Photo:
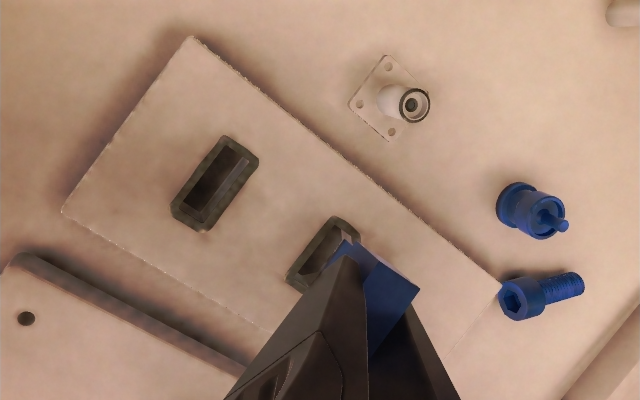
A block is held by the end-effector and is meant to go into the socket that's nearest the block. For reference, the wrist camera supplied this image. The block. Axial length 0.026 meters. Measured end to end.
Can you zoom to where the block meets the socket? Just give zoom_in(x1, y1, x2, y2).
zoom_in(230, 200, 400, 370)
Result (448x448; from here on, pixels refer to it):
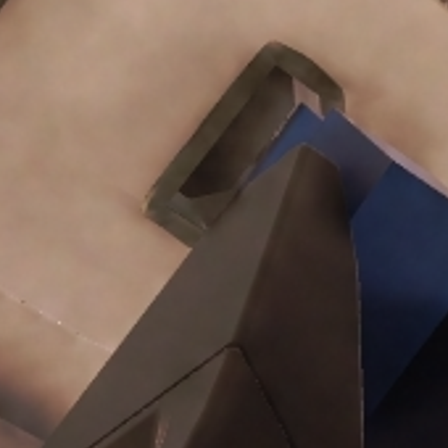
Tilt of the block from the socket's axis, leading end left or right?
right
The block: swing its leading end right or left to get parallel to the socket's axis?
left
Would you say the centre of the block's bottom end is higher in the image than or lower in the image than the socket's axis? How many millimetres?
lower, 0.6 mm
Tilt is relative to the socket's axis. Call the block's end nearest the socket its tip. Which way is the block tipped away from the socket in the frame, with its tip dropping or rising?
dropping
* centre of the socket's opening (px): x=255, y=159
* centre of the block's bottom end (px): x=284, y=197
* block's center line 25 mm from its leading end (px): x=370, y=301
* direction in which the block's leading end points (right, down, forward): [-0.24, -0.19, 0.95]
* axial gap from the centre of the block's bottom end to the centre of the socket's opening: 8.3 mm
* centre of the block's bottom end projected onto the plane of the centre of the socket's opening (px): x=258, y=164
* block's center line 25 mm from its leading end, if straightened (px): x=381, y=324
